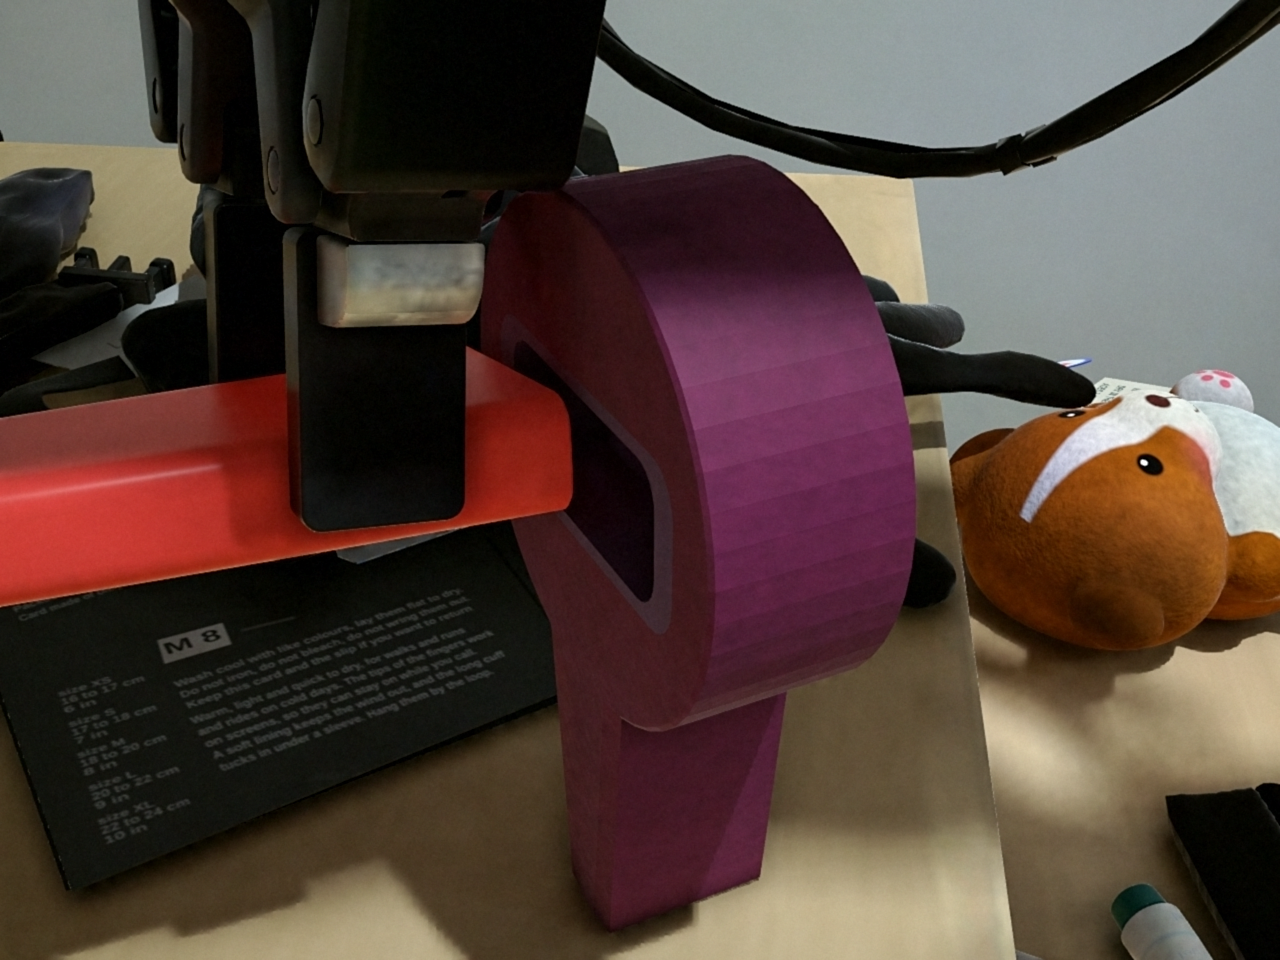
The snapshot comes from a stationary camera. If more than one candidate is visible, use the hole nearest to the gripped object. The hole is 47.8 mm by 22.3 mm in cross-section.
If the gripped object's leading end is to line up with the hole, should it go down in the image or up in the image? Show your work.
Leading end at (514, 422), hole at (578, 464)
Gap along the axis ≈ 3.2 mm
Pushed straight in, it lands at (533, 418)
Its miss has a component of 55.1 px up in the image
Scale that way ≈ 6.83 px/mm
Offset = 55.1 / 6.83 = 8.1 mm
=> Down
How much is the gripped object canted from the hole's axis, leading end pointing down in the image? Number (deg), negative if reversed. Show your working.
Leading end at (514, 422)
50 mm back along its center line: (172, 475)
If it were straight, that would be at (175, 499)
The difference has a component of 23.7 px up in the image
At about 7.34 px/mm, that's 23.7 / 7.34 = 3.2 mm
Its tail end leans asin(3.2 / 50) = 4° that way, so its leading end points down in the image
=> 4
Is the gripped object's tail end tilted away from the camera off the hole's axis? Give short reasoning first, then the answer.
If it were straight, the gripped object would be seen about 72° from end-on
It's seen about 69° from end-on
Its tail end leans 72 - 69 = 3° towards the camera, so its leading end points away from the camera
=> No
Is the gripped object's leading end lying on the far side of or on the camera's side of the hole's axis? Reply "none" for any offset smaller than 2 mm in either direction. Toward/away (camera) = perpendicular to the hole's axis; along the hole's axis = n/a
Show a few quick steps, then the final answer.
Leading end at (514, 422), hole at (578, 464)
Gap along the axis ≈ 3.2 mm
Pushed straight in, it lands at (533, 418)
Its miss has a component of 33.1 px away from the camera
Scale that way ≈ 2.29 px/mm
Offset = 33.1 / 2.29 = 14.5 mm
=> Far side
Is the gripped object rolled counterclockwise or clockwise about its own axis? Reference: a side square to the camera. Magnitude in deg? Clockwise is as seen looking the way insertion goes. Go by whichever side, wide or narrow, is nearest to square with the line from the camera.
16° clockwise
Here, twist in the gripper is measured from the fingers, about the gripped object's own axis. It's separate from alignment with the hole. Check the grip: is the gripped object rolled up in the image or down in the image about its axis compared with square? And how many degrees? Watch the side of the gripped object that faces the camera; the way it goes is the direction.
1° down
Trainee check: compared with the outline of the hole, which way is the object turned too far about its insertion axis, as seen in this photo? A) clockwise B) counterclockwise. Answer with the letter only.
B
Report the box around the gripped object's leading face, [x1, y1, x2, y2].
[462, 346, 574, 507]
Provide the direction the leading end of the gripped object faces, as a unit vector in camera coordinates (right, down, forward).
[0.89, -0.16, 0.43]
